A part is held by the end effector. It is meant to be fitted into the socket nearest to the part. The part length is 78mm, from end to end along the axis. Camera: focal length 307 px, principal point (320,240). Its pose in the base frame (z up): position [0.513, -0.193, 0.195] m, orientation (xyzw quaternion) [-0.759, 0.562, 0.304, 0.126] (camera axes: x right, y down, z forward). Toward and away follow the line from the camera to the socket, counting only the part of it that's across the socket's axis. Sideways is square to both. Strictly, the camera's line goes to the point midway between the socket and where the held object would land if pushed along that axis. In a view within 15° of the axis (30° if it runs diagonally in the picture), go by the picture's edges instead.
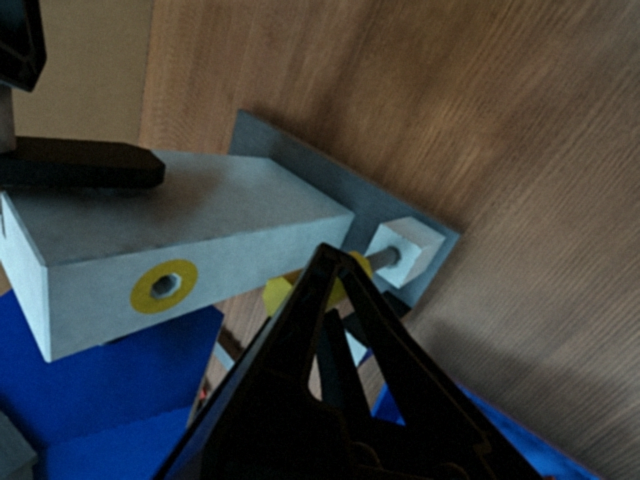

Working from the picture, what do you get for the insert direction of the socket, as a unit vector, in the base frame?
[0.00, 0.00, -1.00]
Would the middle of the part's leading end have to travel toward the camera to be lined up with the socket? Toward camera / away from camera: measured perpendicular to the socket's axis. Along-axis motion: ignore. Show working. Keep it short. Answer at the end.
Leading end at (392,254), socket at (389,256)
Gap along the axis ≈ 0.2 mm
Pushed straight in, it lands at (392,254)
Its miss has a component of 3.1 px toward the camera
Scale that way ≈ 1.81 px/mm
Offset = 3.1 / 1.81 = 1.7 mm
=> No
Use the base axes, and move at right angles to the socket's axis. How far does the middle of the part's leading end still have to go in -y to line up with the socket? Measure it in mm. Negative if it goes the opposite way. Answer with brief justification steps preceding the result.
Move down in the image ≈ 0.3 mm, along [-0.72, -0.69, 0.00]
Move away from the camera ≈ 1.7 mm, along [-0.69, 0.72, 0.00]
y: 0.3 × -0.69 + 1.7 × 0.72 = 1.0 mm
=> -1.0
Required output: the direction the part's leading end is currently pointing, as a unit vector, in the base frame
[0.00, -0.01, -1.00]
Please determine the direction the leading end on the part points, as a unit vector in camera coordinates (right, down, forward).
[0.61, -0.15, 0.78]
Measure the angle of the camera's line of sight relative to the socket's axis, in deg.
27 degrees
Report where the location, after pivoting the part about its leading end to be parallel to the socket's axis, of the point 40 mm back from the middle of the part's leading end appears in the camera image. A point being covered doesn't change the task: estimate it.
(349,273)
